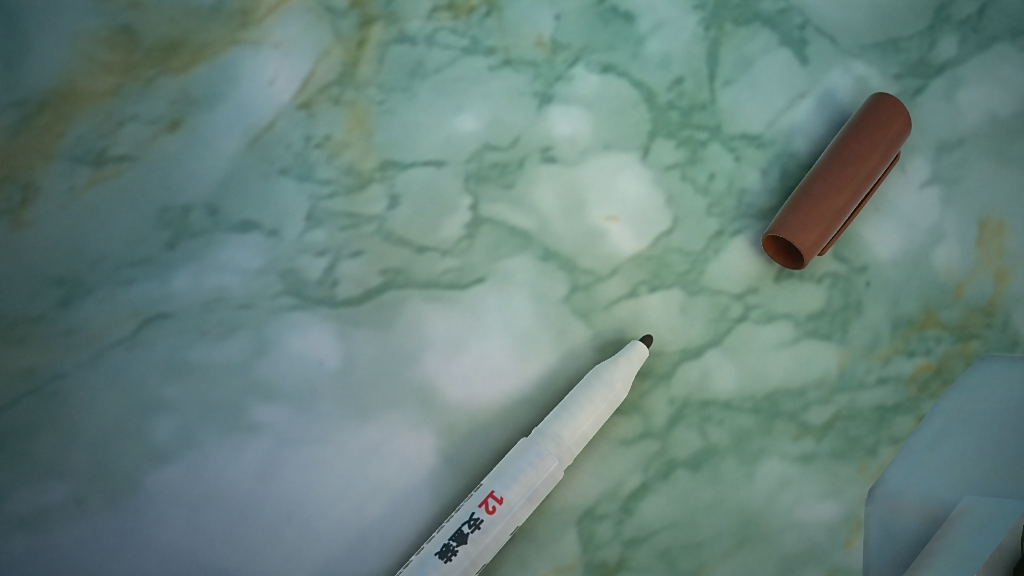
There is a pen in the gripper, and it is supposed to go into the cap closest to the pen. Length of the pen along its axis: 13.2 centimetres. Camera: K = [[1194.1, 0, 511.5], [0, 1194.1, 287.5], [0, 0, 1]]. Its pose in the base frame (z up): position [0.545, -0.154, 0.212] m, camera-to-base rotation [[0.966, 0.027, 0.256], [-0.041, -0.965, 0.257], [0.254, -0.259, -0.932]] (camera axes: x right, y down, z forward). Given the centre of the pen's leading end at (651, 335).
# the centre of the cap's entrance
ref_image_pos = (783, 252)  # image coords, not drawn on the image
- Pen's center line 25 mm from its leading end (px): (569, 427)
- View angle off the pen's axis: 63°
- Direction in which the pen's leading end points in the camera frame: [0.64, -0.65, 0.41]
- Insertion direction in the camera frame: [0.62, -0.70, 0.35]
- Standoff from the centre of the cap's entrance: 32 mm
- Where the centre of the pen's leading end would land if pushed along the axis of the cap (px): (743, 221)

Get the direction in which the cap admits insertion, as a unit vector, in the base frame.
[0.67, 0.74, 0.01]

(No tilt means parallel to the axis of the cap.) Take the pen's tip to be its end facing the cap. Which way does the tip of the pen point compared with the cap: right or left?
Right

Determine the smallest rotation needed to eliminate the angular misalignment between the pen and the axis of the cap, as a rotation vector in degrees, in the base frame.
[3, -2, 3]

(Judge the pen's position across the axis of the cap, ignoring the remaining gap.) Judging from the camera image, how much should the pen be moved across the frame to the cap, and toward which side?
10 mm toward the right

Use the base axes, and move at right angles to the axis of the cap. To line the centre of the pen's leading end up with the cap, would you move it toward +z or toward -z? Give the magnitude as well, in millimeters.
1 mm +z

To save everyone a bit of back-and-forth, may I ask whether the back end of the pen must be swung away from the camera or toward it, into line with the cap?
Away

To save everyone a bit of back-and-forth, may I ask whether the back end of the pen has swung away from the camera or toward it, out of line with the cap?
Toward
